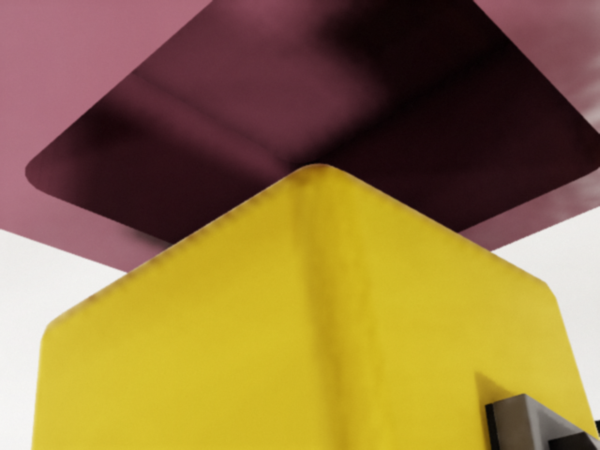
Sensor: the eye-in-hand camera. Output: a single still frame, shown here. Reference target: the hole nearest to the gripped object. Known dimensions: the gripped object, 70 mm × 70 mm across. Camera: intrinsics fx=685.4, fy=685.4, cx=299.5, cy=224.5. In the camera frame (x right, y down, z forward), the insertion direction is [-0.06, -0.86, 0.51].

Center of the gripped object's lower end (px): [302, 294]
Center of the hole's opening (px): [324, 168]
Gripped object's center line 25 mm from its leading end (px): [317, 430]
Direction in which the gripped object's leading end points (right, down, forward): [-0.10, -0.87, 0.49]
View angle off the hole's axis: 55°
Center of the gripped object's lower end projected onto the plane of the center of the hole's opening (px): [298, 237]
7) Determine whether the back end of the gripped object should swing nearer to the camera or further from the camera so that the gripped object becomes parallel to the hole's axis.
Nearer
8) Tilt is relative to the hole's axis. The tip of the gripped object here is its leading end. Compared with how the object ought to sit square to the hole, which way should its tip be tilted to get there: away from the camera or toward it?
Away from the camera
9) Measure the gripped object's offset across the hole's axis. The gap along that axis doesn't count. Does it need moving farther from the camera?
No.
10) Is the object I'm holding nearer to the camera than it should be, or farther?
It's farther than it should be.
